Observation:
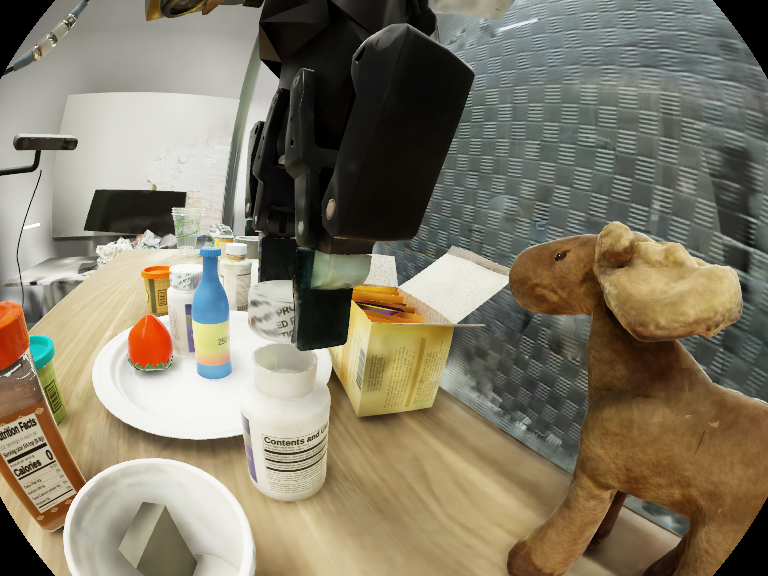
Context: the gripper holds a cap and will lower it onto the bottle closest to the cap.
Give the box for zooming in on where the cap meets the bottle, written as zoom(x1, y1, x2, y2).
zoom(240, 240, 400, 400)
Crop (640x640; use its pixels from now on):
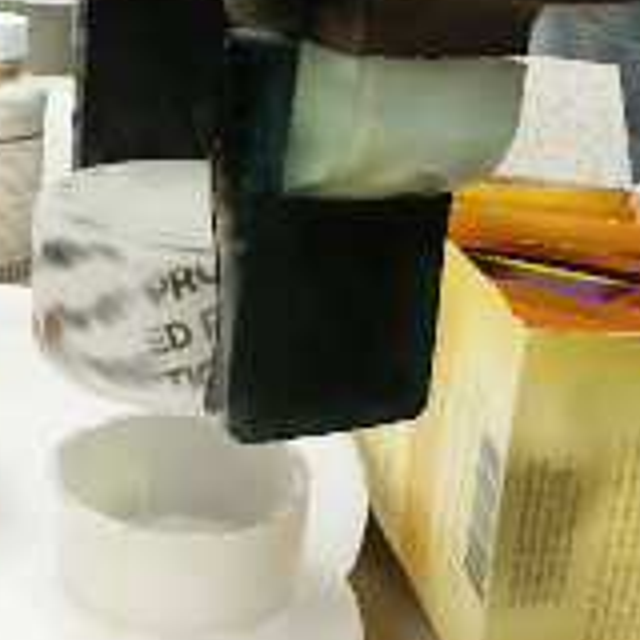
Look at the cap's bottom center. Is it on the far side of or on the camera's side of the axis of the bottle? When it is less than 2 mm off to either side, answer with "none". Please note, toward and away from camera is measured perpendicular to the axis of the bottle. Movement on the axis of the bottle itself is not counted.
none
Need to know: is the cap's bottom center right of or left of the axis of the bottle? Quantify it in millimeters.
right, 2.2 mm
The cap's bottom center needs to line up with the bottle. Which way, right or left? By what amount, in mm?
left, 2.2 mm
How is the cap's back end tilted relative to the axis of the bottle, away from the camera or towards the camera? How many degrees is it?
away, 0.8 degrees
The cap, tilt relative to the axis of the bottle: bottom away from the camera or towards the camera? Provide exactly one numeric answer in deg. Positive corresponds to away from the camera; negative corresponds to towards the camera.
-0.8
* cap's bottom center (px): (201, 347)
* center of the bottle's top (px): (179, 466)
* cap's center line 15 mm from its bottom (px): (208, 217)
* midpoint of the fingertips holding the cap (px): (218, 355)
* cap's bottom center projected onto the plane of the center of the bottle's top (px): (197, 465)
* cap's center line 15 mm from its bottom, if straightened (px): (208, 218)
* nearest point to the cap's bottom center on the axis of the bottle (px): (182, 348)
